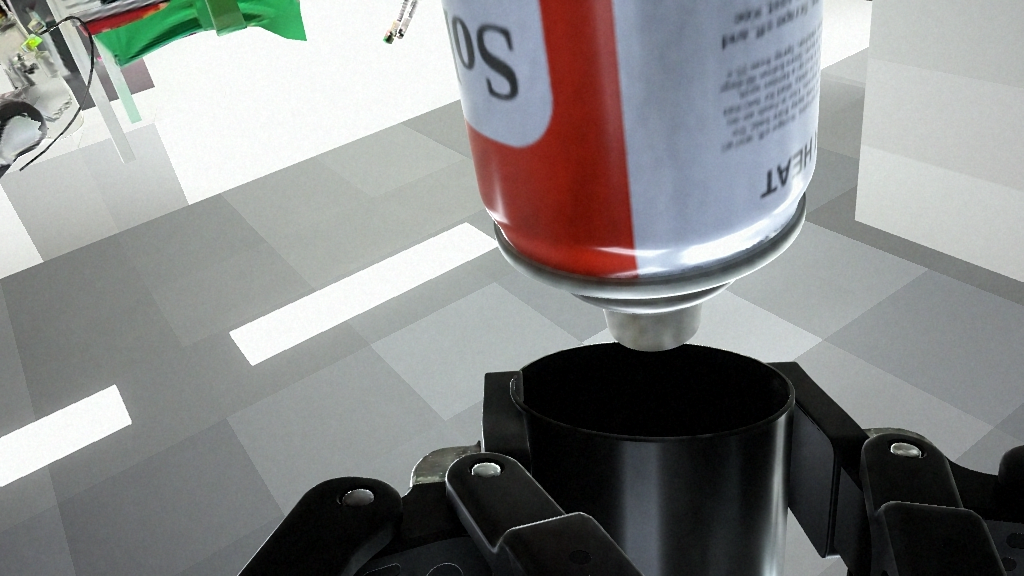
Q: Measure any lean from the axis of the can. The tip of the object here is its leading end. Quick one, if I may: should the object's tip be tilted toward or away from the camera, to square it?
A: Toward
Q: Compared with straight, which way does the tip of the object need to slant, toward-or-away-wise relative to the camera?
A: Toward the camera
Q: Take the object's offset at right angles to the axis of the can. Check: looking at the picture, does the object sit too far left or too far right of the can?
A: Too far left
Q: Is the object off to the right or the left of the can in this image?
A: The left
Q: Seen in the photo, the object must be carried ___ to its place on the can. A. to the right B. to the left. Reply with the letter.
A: A
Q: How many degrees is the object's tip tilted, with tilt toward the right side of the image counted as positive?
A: 5°
